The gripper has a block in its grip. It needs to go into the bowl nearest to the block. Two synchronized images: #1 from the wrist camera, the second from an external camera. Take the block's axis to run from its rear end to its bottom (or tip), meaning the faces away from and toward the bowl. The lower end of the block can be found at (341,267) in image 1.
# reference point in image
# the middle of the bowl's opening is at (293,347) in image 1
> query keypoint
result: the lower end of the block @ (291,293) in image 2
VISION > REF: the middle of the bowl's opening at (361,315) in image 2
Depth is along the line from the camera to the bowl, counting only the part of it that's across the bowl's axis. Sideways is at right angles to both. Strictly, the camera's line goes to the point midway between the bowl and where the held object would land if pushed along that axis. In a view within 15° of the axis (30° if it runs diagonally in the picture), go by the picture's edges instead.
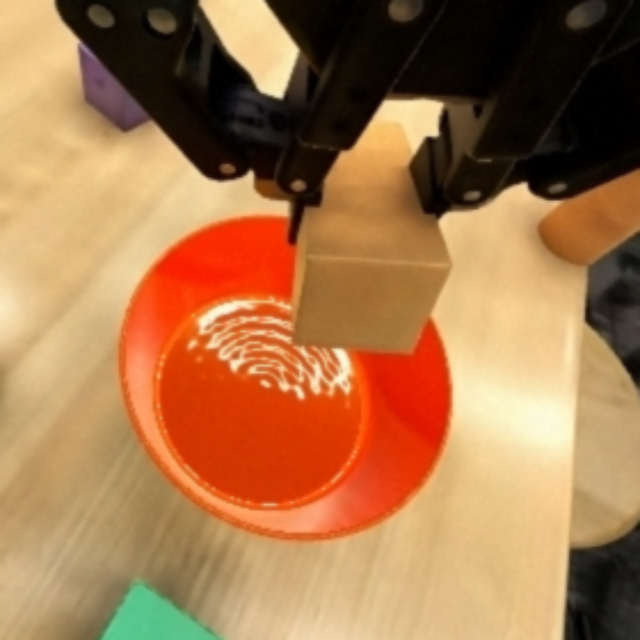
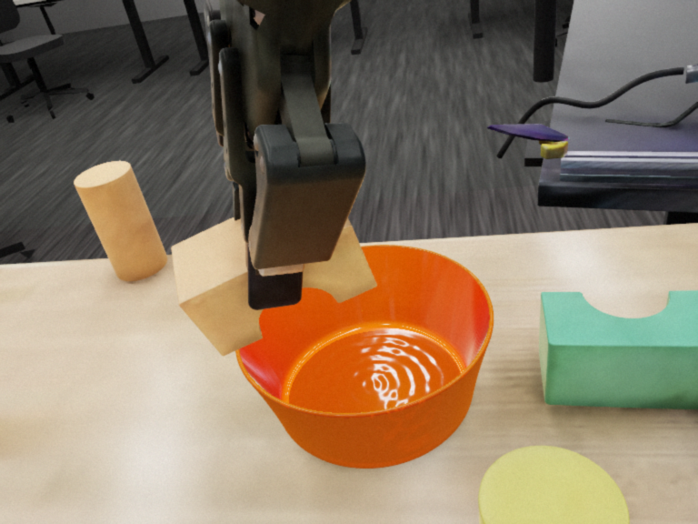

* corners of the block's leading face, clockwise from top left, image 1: (289,202), (378,207), (411,355), (291,347)
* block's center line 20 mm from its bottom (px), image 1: (351,225)
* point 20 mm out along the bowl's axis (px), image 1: (309,322)
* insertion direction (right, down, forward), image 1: [-0.18, 0.54, 0.82]
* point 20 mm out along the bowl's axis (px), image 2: (355,281)
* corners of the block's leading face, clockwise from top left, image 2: (212,299), (353,235), (378,286), (222,357)
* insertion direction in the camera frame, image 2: [0.15, 0.82, 0.56]
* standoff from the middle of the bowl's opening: 13.5 mm
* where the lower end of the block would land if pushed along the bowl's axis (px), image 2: (296,315)
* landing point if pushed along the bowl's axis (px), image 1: (329,285)
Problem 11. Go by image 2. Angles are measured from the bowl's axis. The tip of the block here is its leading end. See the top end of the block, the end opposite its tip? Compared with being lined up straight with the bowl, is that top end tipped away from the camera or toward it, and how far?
Toward the camera, 10 degrees.
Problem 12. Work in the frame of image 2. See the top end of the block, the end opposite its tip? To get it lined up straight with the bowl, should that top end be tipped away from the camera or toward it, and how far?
Away from the camera, 10 degrees.
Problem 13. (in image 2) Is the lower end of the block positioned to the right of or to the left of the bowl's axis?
left
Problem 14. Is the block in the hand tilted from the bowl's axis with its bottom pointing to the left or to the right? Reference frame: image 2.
right
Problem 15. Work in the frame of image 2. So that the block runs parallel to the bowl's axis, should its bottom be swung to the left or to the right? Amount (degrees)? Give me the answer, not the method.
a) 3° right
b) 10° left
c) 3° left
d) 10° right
b
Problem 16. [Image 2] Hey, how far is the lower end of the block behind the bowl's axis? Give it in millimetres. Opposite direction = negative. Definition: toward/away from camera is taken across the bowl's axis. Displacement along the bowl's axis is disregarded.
11.0
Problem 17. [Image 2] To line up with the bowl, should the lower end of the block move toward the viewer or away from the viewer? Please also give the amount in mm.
11.0 mm toward
